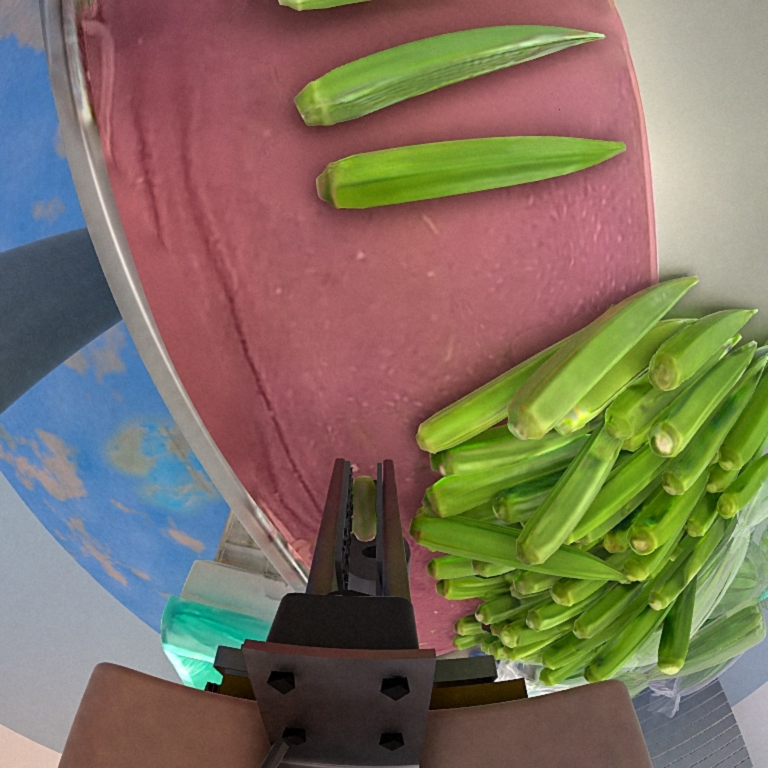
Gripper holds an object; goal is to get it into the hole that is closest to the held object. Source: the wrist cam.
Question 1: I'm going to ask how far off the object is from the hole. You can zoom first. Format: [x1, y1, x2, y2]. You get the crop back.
[280, 450, 470, 640]
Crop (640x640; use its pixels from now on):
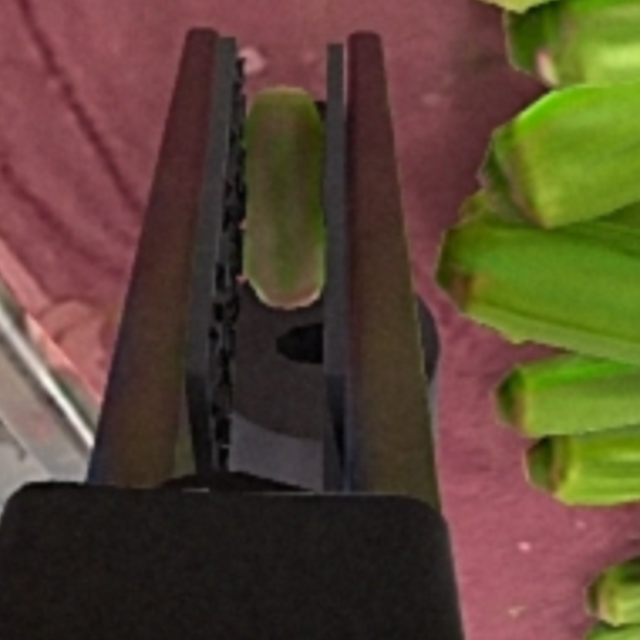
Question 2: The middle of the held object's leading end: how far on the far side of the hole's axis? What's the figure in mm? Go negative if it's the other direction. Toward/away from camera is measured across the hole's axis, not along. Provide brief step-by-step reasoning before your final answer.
Leading end at (289, 294), hole at (321, 343)
Gap along the axis ≈ 23.0 mm
Pushed straight in, it lands at (298, 387)
Its miss has a component of 42.2 px nearer to the camera
Scale that way ≈ 5.3 px/mm
Offset = 42.2 / 5.3 = 8.0 mm
Final answer: -8.0
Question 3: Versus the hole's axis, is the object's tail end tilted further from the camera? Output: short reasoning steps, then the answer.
If it were straight, the object would be seen about 38° from end-on
It's seen about 51° from end-on
Its tail end leans 51 - 38 = 13° further from the camera, so its leading end points nearer to the camera
Final answer: Yes
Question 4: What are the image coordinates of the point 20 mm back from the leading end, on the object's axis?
(278, 174)
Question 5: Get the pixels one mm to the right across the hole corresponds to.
6.6
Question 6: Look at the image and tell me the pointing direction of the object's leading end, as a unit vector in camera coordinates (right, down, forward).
[0.04, 0.96, 0.28]
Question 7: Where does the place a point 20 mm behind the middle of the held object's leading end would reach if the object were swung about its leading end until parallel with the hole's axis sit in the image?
(279, 197)
